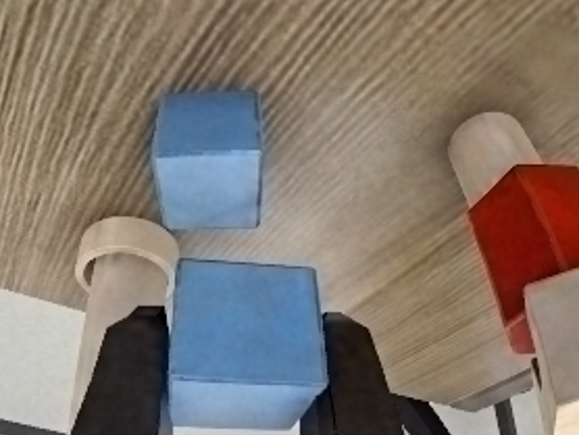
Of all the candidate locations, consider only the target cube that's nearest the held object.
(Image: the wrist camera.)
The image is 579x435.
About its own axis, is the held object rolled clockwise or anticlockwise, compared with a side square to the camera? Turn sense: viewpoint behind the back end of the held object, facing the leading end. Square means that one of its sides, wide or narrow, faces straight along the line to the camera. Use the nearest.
clockwise
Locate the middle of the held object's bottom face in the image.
(238, 299)
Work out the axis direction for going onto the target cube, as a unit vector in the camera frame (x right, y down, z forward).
[0.02, -0.86, 0.52]
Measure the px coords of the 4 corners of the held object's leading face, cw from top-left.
(176, 255), (317, 266), (285, 333), (172, 326)
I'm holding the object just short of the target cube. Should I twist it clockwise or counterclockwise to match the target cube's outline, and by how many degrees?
Counterclockwise, 8 degrees.
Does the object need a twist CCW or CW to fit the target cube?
It needs an 8° twist CCW.
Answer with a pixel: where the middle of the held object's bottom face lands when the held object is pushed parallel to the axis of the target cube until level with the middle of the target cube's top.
(236, 193)
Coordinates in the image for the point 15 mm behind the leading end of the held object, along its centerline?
(238, 357)
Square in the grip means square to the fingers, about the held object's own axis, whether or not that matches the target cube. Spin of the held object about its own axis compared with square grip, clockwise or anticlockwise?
clockwise
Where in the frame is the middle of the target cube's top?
(209, 194)
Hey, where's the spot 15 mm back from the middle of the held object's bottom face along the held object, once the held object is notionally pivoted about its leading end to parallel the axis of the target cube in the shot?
(238, 357)
